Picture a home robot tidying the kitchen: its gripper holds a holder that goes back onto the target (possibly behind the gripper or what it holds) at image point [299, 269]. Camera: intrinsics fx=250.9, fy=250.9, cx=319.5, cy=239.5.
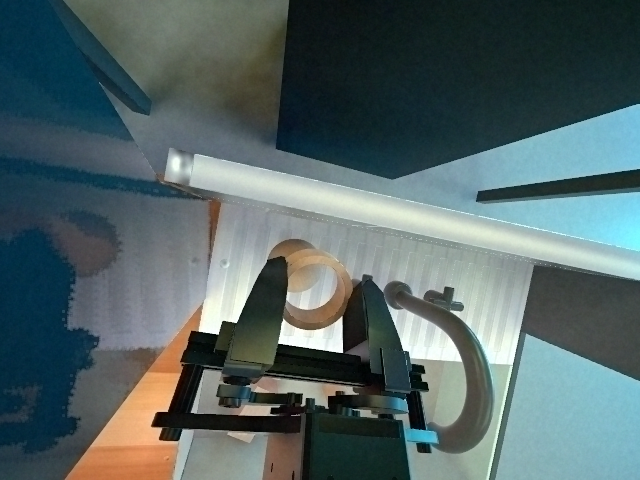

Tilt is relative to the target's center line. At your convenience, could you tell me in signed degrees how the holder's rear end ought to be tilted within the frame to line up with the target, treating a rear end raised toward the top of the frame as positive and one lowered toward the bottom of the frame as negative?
+7°
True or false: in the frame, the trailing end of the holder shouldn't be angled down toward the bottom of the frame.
True
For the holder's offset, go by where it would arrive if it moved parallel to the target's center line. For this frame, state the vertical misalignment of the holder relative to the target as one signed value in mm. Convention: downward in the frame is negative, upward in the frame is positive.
-2.6 mm
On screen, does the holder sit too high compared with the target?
No
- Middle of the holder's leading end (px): (310, 283)
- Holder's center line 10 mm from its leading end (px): (313, 290)
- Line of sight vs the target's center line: 14°
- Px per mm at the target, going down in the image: 1.5
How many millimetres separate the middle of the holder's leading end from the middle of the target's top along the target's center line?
Unclear from nearly end-on: roughly 17 to 35 mm. A look from the side would settle it.
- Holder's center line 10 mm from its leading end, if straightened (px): (313, 287)
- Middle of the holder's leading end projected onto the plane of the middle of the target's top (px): (301, 273)
